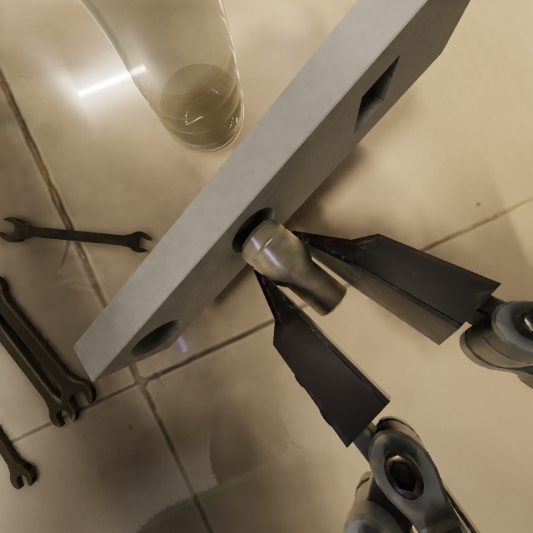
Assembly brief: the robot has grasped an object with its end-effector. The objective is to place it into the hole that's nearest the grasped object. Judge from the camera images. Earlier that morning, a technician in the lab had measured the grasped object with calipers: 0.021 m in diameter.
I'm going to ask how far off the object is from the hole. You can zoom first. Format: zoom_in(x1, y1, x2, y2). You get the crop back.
zoom_in(170, 170, 360, 360)
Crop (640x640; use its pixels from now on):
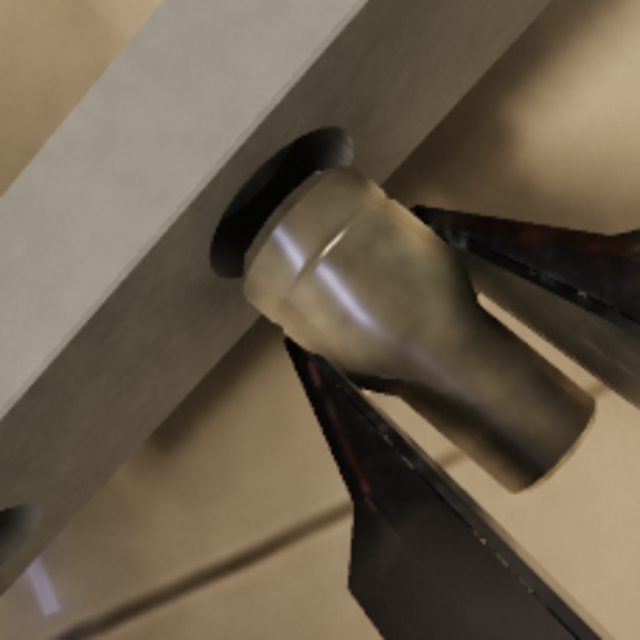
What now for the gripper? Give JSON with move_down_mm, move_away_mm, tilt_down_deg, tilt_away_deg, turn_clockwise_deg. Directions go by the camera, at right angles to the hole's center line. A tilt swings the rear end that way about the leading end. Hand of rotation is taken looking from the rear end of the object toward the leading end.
{"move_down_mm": -1.2, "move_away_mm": -1.2, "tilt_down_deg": 4, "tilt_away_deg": -6, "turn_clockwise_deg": 0}
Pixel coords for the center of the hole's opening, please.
(284, 207)
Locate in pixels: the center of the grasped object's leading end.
(290, 225)
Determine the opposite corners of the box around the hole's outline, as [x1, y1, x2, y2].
[209, 126, 353, 279]
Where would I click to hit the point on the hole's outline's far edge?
(309, 232)
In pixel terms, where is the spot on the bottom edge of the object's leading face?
(239, 286)
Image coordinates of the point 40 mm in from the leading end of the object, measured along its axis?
(542, 438)
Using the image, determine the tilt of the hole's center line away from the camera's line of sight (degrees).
66 degrees
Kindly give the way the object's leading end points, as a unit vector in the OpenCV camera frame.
[-0.75, -0.65, 0.14]
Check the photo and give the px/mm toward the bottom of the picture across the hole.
8.0
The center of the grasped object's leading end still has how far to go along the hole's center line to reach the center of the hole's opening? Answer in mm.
1.7 mm
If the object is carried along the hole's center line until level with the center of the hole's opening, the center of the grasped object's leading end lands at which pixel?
(281, 217)
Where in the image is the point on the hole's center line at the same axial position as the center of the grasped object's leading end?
(293, 216)
